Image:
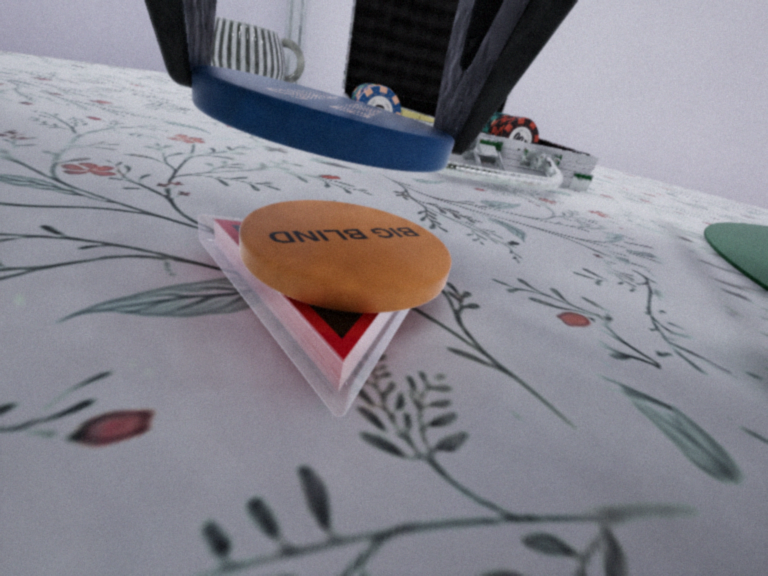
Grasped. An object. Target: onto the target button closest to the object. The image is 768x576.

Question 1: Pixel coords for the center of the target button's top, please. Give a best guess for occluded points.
[351, 234]

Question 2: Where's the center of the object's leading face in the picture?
[329, 133]

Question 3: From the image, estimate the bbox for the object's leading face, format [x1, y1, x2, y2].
[191, 98, 445, 174]

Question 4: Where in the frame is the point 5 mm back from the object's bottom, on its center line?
[334, 106]

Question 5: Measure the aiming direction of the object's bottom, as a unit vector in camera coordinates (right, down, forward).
[-0.25, 0.84, 0.48]

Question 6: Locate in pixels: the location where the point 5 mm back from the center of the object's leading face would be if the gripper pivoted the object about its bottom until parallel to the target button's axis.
[332, 105]

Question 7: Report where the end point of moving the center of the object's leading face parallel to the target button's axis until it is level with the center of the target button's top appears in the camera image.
[318, 230]

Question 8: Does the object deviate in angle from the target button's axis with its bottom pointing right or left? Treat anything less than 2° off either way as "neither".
left

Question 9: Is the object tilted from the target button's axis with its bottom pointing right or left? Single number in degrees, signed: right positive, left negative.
-3.5

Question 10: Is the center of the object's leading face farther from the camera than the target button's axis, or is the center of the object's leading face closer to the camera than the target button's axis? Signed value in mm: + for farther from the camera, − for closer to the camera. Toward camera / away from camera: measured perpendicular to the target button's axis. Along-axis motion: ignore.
-0.9
